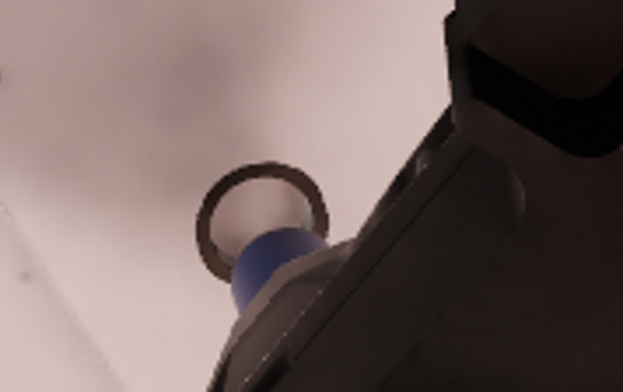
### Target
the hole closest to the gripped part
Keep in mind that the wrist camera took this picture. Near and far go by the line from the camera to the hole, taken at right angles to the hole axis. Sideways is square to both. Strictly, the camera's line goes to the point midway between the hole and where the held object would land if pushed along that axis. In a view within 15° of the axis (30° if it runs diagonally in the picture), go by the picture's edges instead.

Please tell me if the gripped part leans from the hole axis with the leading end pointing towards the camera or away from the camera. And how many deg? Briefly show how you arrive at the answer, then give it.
Leading end at (287, 281)
10 mm back along its center line: (298, 305)
If it were straight, that would be at (300, 309)
The difference has a component of 5.0 px towards the camera
At about 6.7 px/mm, that's 5.0 / 6.7 = 0.7 mm
Its rear end leans asin(0.7 / 10) = 4° that way, so its leading end points away from the camera
So: away, 4°
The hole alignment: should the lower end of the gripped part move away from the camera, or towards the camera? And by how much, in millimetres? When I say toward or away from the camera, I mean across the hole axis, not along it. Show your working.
Leading end at (287, 281), hole at (262, 227)
Gap along the axis ≈ 31.8 mm
Pushed straight in, it lands at (249, 205)
Its miss has a component of 25.8 px towards the camera
Scale that way ≈ 5.77 px/mm
Offset = 25.8 / 5.77 = 4.5 mm
So: away, 4.5 mm
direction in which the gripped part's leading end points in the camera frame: [-0.12, -0.18, 0.98]
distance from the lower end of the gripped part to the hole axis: 4.5 mm
